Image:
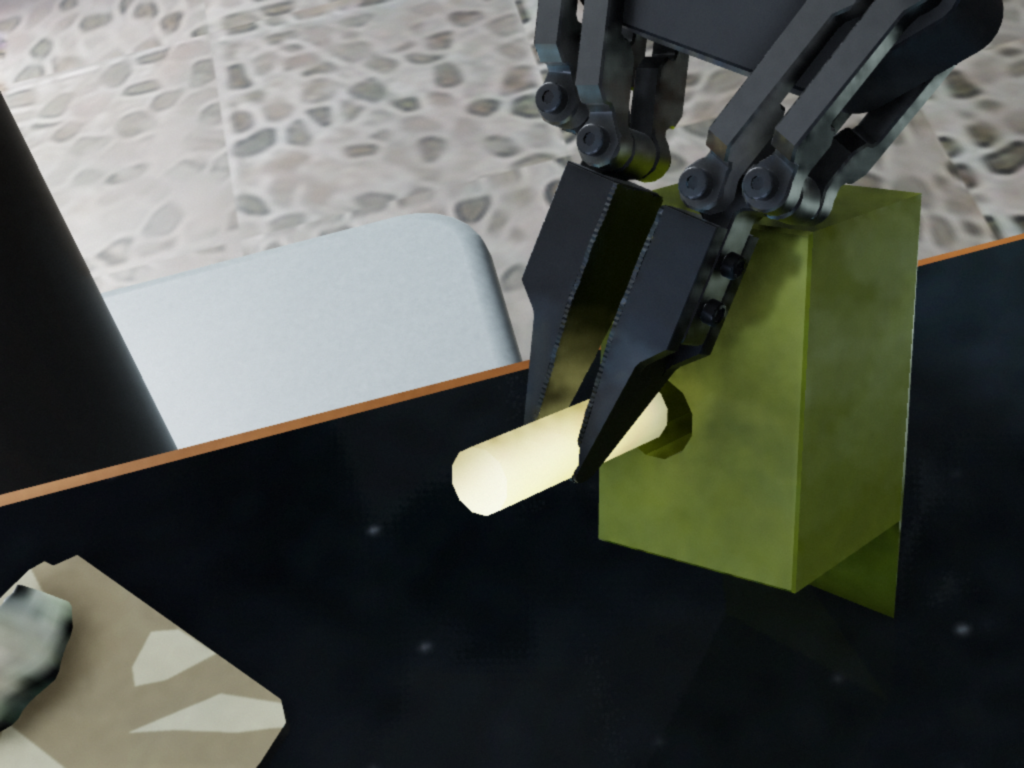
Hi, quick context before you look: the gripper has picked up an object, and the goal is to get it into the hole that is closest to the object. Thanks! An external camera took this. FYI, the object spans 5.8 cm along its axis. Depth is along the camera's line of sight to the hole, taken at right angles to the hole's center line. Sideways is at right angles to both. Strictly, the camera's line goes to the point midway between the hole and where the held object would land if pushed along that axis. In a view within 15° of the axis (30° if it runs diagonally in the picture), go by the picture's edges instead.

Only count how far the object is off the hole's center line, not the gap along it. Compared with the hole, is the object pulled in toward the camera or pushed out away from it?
Pulled in
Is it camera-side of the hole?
Yes.
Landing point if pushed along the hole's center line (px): (657, 403)
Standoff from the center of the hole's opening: 7 mm
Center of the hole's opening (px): (656, 417)
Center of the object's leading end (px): (641, 411)
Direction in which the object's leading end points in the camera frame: [0.60, -0.22, 0.77]
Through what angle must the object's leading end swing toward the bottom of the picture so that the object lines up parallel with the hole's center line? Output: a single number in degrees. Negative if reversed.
-1
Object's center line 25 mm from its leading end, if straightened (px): (576, 440)
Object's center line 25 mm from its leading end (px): (576, 439)
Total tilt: 1 deg
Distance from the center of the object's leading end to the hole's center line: 3 mm
